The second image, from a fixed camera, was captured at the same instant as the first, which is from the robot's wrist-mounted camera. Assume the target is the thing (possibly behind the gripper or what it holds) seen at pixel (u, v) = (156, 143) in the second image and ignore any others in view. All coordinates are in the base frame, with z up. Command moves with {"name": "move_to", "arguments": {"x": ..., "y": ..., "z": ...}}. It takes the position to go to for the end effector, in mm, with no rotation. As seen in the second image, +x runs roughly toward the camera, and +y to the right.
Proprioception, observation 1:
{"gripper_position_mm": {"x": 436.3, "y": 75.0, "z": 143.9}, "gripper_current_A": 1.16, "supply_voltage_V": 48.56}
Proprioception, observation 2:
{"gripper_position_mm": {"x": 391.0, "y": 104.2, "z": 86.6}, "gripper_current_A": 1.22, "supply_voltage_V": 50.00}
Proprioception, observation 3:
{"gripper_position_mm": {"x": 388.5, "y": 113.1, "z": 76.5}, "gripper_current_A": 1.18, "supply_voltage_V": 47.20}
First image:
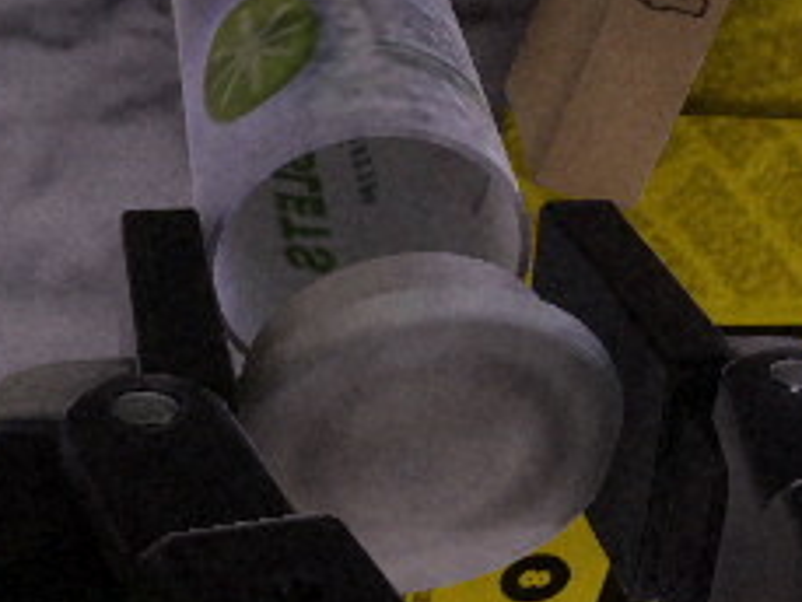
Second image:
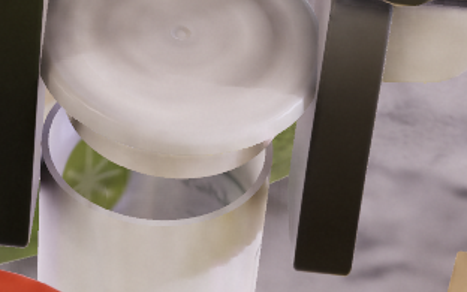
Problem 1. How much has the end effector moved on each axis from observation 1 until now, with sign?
{"x": -47.8, "y": 38.1, "z": -67.4}
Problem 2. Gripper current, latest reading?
1.18 A
